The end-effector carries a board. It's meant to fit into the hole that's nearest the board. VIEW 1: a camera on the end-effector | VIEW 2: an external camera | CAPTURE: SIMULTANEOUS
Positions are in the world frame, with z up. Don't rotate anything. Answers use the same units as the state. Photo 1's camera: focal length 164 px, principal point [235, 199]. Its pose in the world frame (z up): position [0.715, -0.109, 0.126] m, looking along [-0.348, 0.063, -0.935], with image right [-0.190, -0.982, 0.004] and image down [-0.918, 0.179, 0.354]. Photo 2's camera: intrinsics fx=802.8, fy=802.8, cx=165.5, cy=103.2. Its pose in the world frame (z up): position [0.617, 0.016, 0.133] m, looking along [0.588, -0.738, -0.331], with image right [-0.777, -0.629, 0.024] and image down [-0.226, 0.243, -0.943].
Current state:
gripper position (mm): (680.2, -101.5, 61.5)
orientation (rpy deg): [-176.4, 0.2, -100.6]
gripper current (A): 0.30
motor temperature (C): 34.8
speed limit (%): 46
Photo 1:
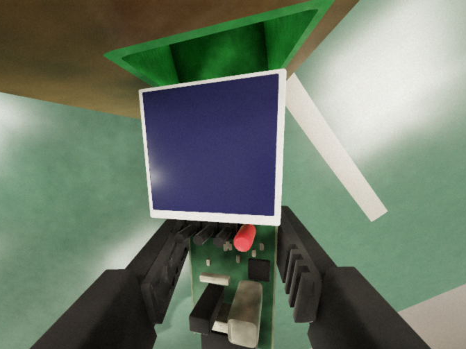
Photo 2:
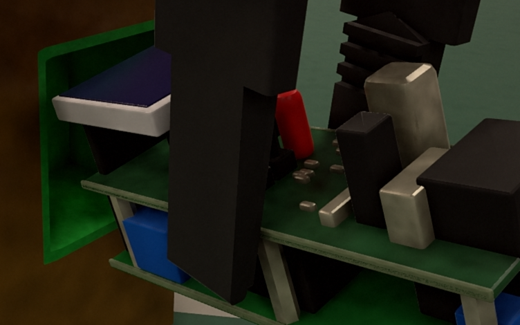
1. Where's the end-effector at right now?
(680.2, -101.5, 61.5)
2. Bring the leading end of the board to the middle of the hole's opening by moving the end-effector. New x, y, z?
(690.2, -101.9, 61.6)
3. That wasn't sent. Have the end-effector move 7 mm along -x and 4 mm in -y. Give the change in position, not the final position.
(-7.0, -4.0, 0.0)
